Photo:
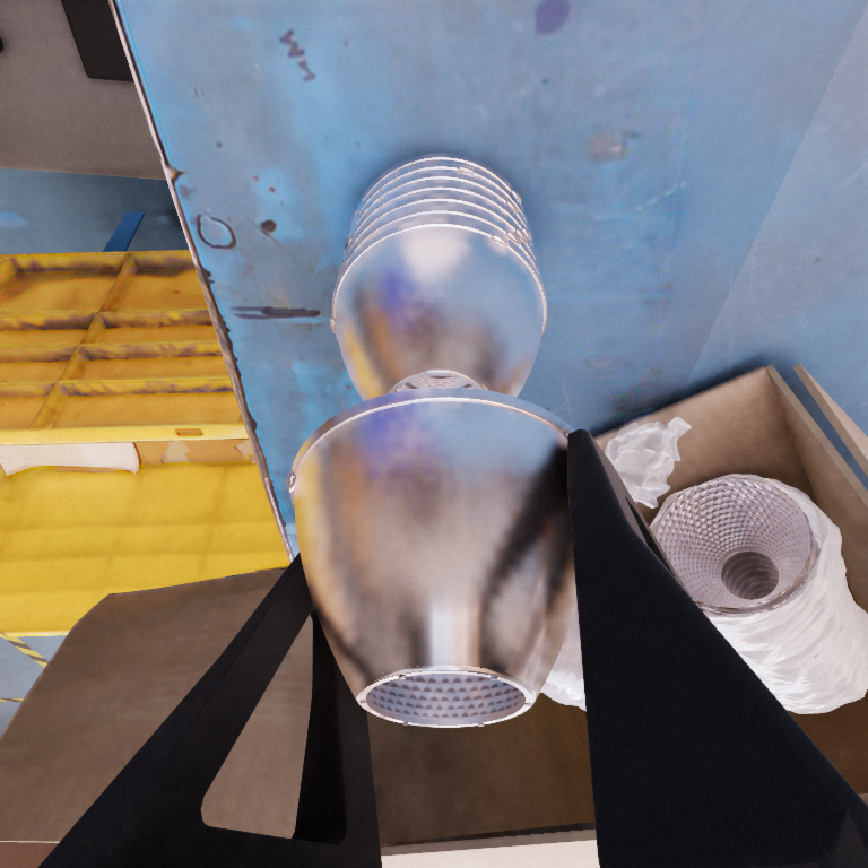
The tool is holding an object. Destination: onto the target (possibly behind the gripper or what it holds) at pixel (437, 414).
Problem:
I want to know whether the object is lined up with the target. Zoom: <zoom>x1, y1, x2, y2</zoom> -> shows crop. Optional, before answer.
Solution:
<zoom>200, 270, 710, 780</zoom>
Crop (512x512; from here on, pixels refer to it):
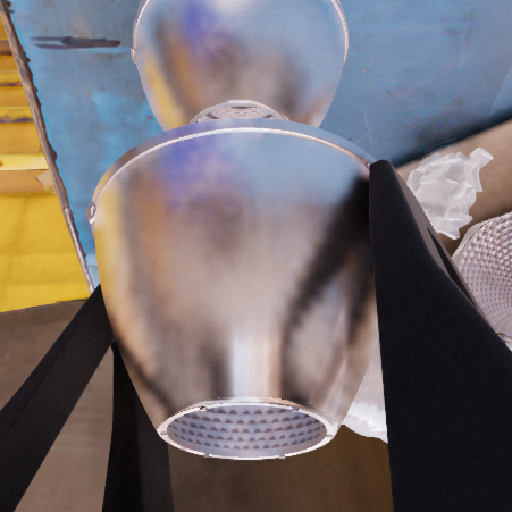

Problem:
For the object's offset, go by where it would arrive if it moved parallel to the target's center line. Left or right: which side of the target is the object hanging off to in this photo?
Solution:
right

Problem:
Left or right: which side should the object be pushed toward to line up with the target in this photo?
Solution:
left

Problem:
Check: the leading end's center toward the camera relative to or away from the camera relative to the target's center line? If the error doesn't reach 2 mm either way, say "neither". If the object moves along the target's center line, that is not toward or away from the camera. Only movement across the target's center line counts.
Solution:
toward

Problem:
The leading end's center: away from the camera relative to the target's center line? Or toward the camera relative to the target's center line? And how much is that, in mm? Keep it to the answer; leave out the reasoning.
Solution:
2.9 mm toward

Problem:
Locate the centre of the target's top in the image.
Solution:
[238, 145]

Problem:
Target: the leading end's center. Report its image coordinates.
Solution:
[245, 229]

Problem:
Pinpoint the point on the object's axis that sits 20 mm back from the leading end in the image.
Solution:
[245, 307]

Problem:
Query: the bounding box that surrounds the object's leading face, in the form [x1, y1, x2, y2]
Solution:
[91, 116, 400, 305]

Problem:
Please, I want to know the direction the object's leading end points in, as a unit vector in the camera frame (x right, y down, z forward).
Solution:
[0.01, -0.73, 0.68]

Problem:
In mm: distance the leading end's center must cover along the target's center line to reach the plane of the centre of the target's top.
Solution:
31.2 mm

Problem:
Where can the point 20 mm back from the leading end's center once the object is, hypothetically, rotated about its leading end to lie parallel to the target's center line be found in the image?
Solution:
[245, 307]

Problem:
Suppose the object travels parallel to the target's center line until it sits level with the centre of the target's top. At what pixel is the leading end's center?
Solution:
[245, 138]

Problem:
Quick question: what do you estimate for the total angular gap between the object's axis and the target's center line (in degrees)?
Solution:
0
